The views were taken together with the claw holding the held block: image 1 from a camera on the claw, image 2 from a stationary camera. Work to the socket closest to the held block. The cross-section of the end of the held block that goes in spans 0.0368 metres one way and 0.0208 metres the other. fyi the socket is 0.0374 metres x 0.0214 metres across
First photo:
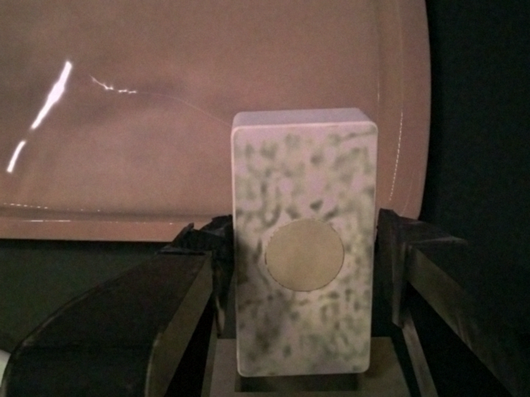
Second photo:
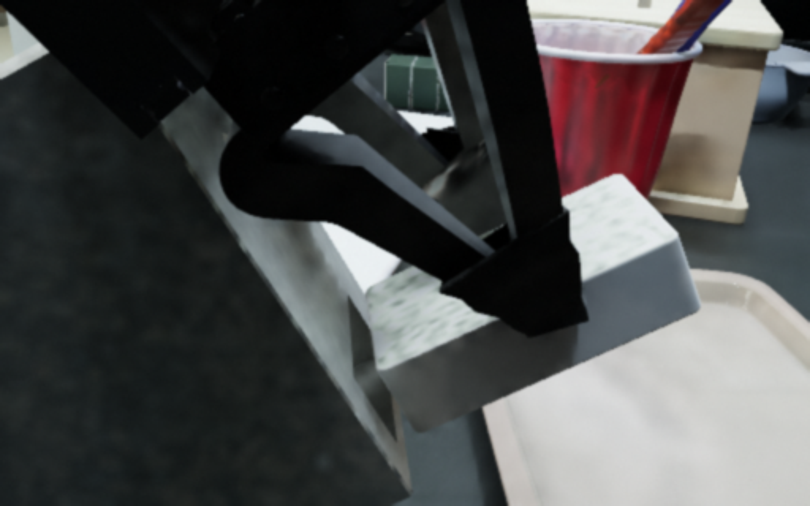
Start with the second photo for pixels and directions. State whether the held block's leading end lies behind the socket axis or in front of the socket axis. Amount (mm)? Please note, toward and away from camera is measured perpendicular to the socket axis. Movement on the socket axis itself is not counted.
In front, 0.2 mm

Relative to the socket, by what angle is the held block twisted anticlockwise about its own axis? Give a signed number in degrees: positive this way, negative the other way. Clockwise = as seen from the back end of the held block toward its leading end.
2

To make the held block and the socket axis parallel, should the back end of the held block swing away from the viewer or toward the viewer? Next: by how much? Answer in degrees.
Toward, 1°

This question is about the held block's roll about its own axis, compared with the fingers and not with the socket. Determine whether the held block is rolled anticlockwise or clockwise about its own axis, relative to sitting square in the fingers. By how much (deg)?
Anticlockwise, 2°

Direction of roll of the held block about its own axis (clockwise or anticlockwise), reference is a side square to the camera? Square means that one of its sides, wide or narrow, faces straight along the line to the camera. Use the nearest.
Anticlockwise
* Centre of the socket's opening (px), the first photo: [299, 367]
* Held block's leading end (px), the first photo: [300, 354]
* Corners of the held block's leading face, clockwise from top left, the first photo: [240, 337], [355, 333], [368, 373], [238, 378]
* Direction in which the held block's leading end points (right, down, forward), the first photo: [0.03, 0.95, 0.31]
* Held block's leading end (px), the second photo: [388, 358]
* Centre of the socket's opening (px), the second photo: [371, 364]
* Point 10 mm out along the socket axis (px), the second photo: [407, 346]
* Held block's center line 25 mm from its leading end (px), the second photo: [481, 315]
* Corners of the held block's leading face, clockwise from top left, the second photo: [363, 288], [398, 346], [415, 436], [375, 373]
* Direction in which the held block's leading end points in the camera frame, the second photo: [-0.90, 0.43, 0.11]
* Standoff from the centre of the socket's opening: 4.5 mm
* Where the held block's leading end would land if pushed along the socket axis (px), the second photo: [371, 366]
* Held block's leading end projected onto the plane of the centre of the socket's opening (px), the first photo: [300, 367]

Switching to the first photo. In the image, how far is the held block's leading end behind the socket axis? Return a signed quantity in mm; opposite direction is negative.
0.4
